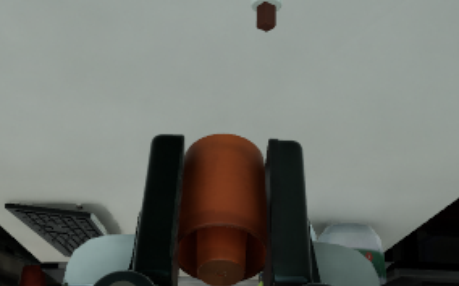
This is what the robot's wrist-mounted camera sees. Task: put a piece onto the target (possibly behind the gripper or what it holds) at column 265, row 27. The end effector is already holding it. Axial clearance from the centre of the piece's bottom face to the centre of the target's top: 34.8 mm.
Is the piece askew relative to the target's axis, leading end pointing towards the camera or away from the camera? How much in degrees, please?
26° away
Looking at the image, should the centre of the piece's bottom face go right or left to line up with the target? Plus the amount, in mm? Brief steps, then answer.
Leading end at (223, 162), target at (265, 27)
Gap along the axis ≈ 34.8 mm
Pushed straight on, it lands at (228, 27)
Its miss has a component of 37.7 px left
Scale that way ≈ 4.1 px/mm
Offset = 37.7 / 4.1 = 9.2 mm
Answer: 9.2 mm right
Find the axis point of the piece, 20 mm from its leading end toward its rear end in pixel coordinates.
(221, 232)
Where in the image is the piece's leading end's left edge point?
(183, 161)
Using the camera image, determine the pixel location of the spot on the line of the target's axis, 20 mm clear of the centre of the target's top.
(265, 102)
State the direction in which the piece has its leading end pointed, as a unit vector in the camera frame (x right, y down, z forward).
[0.05, -0.67, 0.74]
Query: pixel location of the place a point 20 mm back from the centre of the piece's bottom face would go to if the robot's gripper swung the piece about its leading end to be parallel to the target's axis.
(220, 250)
